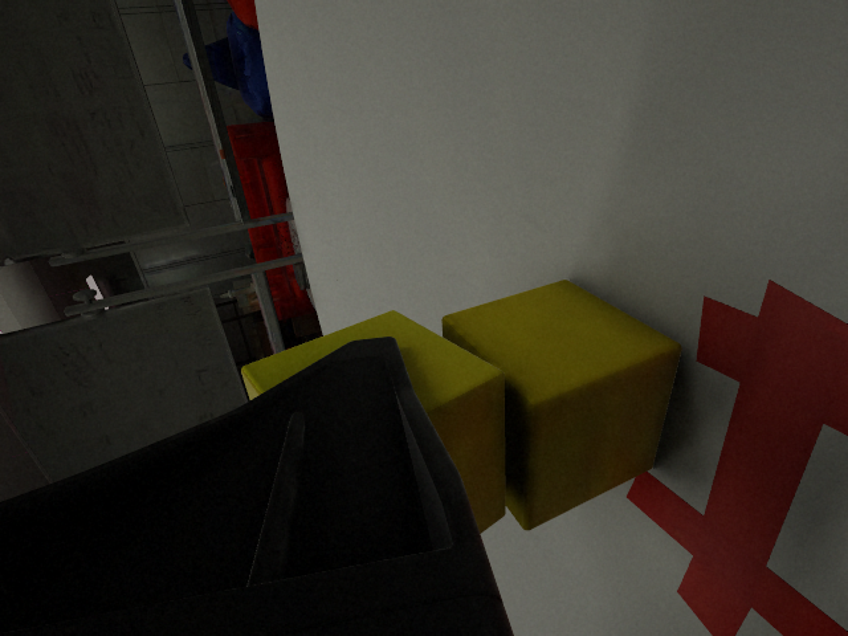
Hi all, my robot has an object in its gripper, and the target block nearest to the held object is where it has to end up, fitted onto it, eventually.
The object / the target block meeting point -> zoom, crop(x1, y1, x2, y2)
crop(280, 166, 750, 636)
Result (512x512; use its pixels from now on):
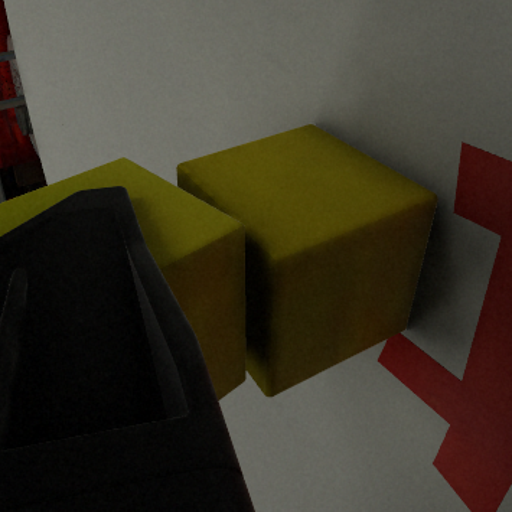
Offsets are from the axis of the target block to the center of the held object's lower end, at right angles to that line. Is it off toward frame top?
Yes
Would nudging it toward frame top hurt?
Yes
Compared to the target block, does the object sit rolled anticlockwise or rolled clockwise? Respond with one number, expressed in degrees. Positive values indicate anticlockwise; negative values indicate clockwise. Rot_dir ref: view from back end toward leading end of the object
3.8
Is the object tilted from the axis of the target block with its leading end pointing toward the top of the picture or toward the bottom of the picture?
Up
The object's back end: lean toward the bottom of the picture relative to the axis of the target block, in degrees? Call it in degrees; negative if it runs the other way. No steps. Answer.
6.9
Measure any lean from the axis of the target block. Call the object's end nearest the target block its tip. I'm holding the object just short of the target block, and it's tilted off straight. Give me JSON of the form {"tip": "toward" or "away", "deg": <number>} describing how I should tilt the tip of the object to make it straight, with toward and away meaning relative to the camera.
{"tip": "toward", "deg": 9.8}
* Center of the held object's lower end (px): (183, 262)
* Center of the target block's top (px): (218, 276)
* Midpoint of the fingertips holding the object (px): (105, 274)
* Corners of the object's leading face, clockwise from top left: (124, 154), (247, 222), (248, 381), (141, 288)
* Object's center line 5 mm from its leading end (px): (168, 269)
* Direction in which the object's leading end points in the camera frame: [0.80, -0.32, 0.50]
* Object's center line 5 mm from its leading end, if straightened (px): (166, 268)
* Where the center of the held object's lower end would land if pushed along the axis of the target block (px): (209, 252)
